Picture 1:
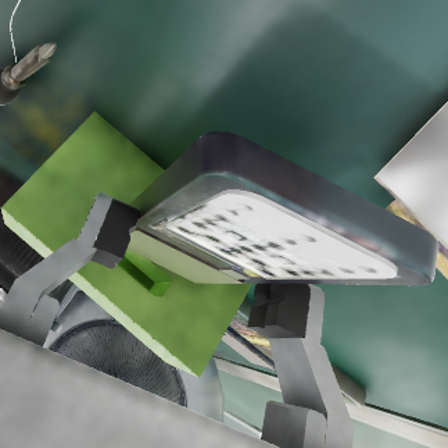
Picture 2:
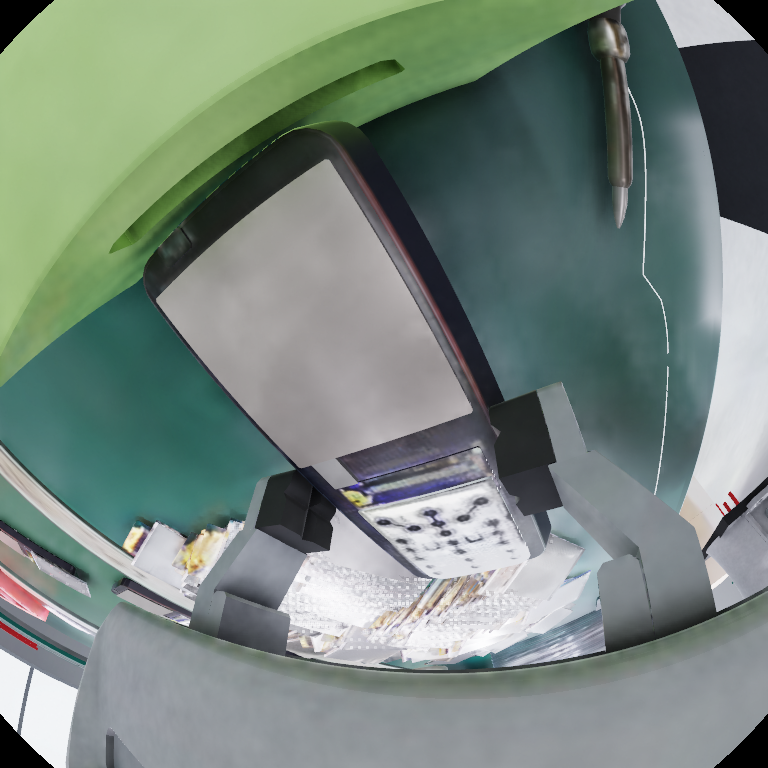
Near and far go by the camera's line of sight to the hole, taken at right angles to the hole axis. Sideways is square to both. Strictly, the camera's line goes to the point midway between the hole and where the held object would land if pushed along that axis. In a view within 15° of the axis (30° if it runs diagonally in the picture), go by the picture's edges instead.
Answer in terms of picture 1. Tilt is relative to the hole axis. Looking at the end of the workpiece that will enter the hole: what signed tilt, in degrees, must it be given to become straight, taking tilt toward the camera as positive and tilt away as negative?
4°
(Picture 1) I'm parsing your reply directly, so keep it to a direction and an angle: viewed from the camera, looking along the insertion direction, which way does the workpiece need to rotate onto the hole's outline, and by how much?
clockwise 14°
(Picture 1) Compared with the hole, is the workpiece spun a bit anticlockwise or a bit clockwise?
anticlockwise
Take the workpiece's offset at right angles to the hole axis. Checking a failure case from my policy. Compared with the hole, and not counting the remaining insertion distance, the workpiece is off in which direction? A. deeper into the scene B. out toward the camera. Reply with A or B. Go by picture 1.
A
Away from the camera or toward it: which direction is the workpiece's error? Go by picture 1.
Away from the camera.
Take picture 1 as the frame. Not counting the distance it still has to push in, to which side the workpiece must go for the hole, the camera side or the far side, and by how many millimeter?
To the camera side, 13.4 mm.
